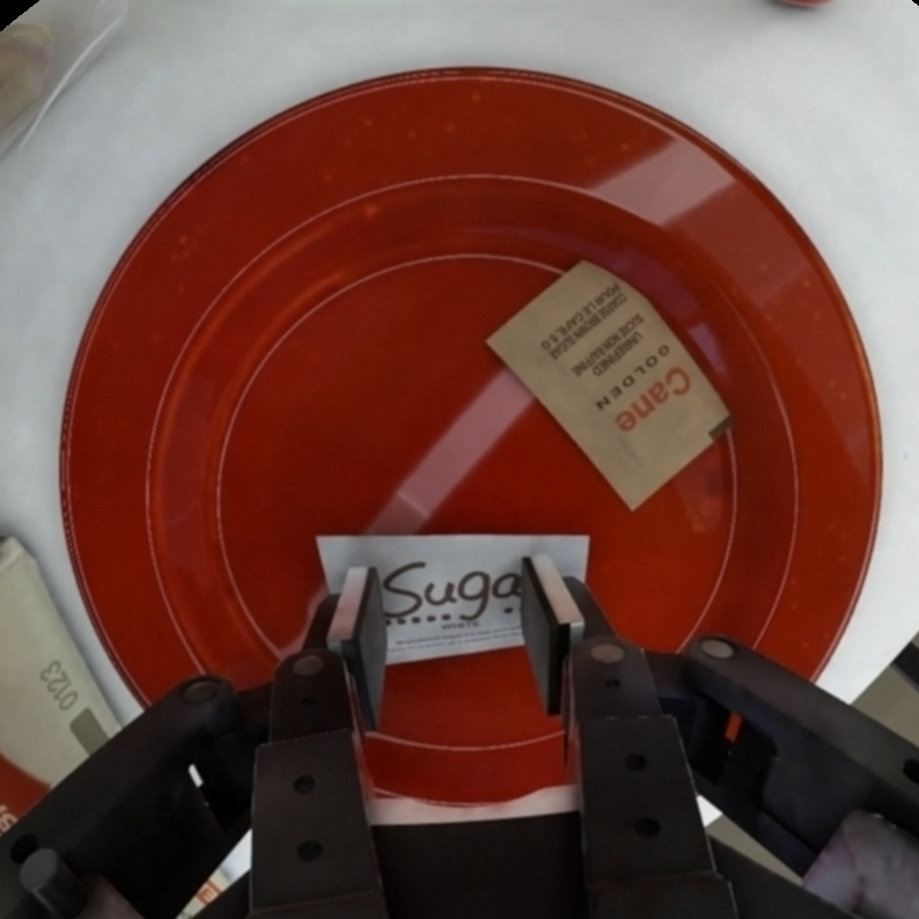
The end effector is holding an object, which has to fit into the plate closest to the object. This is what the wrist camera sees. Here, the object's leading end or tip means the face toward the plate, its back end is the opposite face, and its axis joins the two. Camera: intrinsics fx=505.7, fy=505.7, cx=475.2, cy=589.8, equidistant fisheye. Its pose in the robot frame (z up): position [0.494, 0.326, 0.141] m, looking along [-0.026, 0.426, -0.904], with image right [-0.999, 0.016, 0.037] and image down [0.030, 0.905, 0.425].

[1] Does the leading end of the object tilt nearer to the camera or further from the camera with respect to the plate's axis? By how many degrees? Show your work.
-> Leading end at (455, 597)
10 mm back along its center line: (456, 623)
If it were straight, that would be at (455, 616)
The difference has a component of 8.0 px further from the camera
At about 3.73 px/mm, that's 8.0 / 3.73 = 2.1 mm
Its back end leans asin(2.1 / 10) = 12° that way, so its leading end points nearer to the camera
Answer: nearer, 12°
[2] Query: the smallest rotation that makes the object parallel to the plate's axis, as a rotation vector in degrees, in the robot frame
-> [12, 1, 0]
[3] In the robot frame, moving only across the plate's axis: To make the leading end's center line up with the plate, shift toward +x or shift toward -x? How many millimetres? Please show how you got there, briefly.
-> Move to the right ≈ 2.2 mm, along [-1.00, 0.01, 0.00]
Move further from the camera ≈ -10.5 mm, along [0.01, 1.00, 0.00]
x: 2.2 × -1.0 + -10.5 × 0.01 = -2.3 mm
Answer: -x, 2.3 mm
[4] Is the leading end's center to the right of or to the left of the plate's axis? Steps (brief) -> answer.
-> Leading end at (455, 597), plate at (463, 550)
Gap along the axis ≈ 5.3 mm
Pushed straight in, it lands at (455, 588)
Its miss has a component of 8.7 px to the left
Scale that way ≈ 3.88 px/mm
Offset = 8.7 / 3.88 = 2.2 mm
Answer: left
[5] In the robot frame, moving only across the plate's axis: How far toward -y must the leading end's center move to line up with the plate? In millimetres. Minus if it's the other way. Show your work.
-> Move to the right ≈ 2.2 mm, along [-1.00, 0.01, 0.00]
Move further from the camera ≈ -10.5 mm, along [0.01, 1.00, 0.00]
y: 2.2 × 0.01 + -10.5 × 1.0 = -10.5 mm
Answer: 10.5
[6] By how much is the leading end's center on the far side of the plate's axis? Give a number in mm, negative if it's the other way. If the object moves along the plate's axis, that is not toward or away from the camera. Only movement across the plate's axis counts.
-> 10.5
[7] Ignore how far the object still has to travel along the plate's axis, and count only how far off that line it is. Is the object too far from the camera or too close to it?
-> Too far from the camera, by 10.5 mm.
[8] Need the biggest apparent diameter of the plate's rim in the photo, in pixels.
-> 792 px
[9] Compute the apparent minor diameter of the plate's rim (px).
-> 757 px
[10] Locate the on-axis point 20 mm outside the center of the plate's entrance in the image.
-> (464, 583)
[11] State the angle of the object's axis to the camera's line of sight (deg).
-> 38°
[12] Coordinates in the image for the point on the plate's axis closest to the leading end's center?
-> (463, 558)
